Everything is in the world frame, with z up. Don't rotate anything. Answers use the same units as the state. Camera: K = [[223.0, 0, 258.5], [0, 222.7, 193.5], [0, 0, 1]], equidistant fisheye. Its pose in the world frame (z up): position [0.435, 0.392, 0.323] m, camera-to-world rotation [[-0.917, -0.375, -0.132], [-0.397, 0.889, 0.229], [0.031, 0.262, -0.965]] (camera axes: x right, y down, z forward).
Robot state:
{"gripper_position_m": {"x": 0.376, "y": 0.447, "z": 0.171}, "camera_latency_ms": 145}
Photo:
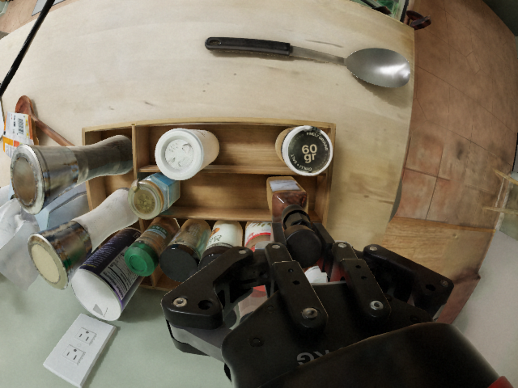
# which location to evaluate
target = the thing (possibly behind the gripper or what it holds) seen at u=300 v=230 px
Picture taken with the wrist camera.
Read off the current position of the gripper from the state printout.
{"x": 0.376, "y": 0.447, "z": 0.171}
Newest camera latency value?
145 ms
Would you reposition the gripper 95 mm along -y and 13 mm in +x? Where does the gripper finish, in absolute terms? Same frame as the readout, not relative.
{"x": 0.389, "y": 0.352, "z": 0.171}
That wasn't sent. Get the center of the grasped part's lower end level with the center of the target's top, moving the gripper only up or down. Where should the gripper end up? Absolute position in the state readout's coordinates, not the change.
{"x": 0.376, "y": 0.447, "z": 0.145}
